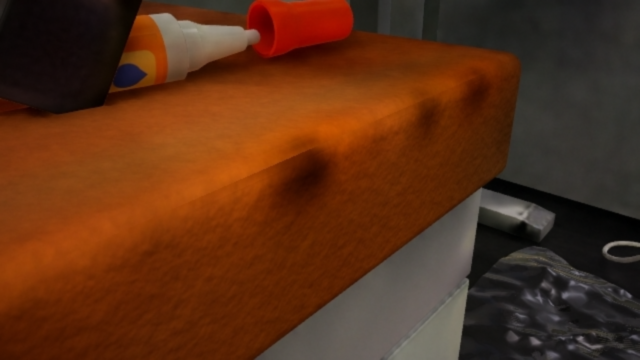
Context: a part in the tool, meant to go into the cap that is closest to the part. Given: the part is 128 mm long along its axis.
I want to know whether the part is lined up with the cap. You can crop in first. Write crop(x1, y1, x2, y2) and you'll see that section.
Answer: crop(150, 0, 310, 160)
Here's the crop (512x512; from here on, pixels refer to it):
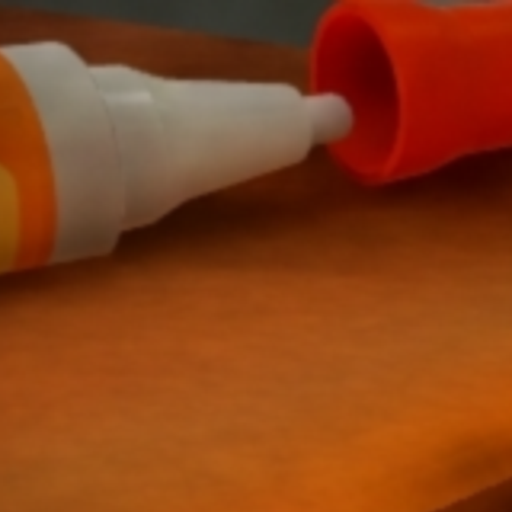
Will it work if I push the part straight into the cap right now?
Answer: Yes. It's lined up and straight, so guide it straight in.
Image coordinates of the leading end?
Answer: x=346, y=115
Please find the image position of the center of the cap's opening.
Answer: x=356, y=95
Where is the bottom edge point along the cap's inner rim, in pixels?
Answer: x=368, y=173
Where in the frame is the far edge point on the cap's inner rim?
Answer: x=317, y=100
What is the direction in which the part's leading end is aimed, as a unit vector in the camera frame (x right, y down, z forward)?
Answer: [0.78, -0.27, 0.56]
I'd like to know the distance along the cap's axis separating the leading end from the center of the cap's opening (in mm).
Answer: 1.1 mm
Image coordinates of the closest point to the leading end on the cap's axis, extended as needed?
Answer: x=345, y=96
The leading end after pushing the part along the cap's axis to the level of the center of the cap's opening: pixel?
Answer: x=357, y=114
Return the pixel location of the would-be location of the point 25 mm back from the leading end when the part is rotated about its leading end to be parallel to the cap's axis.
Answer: x=59, y=157
